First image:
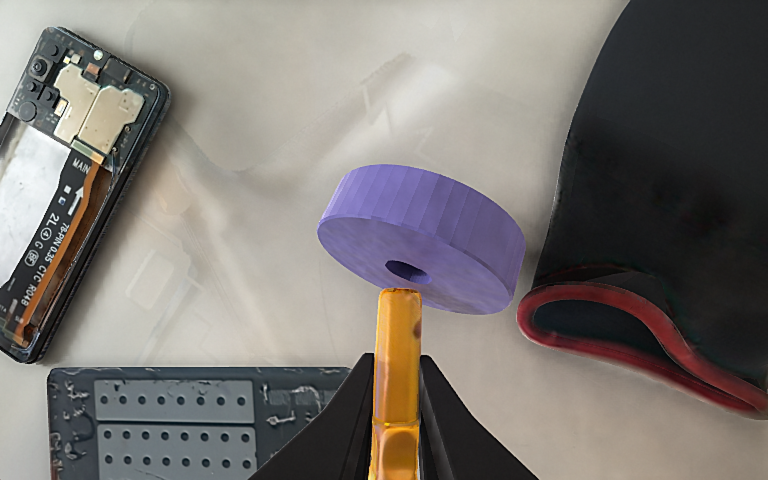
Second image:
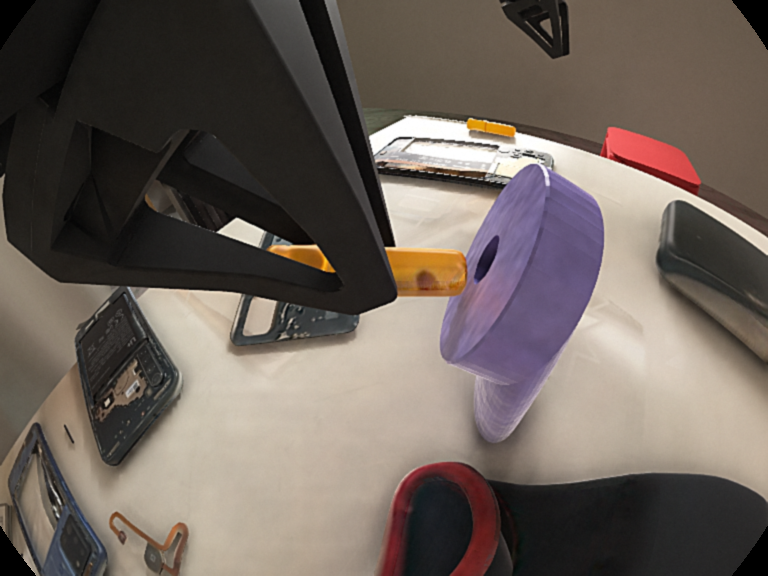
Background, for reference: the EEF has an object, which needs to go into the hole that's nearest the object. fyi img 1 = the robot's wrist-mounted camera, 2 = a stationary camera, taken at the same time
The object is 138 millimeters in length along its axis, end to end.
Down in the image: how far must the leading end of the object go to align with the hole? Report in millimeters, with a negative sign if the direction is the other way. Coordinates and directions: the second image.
-5.7
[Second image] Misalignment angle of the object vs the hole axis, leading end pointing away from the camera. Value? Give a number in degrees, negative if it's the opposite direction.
5
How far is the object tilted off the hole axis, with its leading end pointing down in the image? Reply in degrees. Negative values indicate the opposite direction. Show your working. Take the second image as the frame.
Leading end at (464, 273)
10 mm back along its center line: (427, 272)
If it were straight, that would be at (430, 257)
The difference has a component of 14.5 px down in the image
At about 3.72 px/mm, that's 14.5 / 3.72 = 3.9 mm
Its rear end leans asin(3.9 / 10) = 23° that way, so its leading end points up in the image
Answer: -23
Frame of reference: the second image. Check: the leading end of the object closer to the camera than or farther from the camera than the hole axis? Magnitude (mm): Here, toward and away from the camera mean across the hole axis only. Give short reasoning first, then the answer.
The second image: leading end at (464, 273), hole at (486, 259)
The first image: leading end at (400, 288), hole at (408, 272)
Let g be the gap along the axis, d the offset away from the second image's camera, and s the offset downward in the second image
s ≈ 5.7 mm
In the second image it looks 3.9 mm out along the axis: 0.97 g + 0.25 d - 0.01 s = 3.9
In the first image it looks -0.4 mm across the axis (right is positive): -0.71 d + 0.7 s = -0.4
Solving: g = 2.5 mm, d = 6.2 mm
Answer: 6.2 mm farther
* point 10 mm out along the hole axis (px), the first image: (394, 306)
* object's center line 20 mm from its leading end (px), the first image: (397, 359)
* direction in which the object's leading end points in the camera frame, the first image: [0.05, -0.99, 0.16]
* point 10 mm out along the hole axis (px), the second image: (450, 242)
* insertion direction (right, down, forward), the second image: [0.91, 0.41, -0.01]
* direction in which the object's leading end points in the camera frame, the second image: [1.00, 0.01, -0.01]
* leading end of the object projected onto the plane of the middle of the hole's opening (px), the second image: (471, 276)
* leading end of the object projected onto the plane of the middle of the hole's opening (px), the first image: (403, 280)
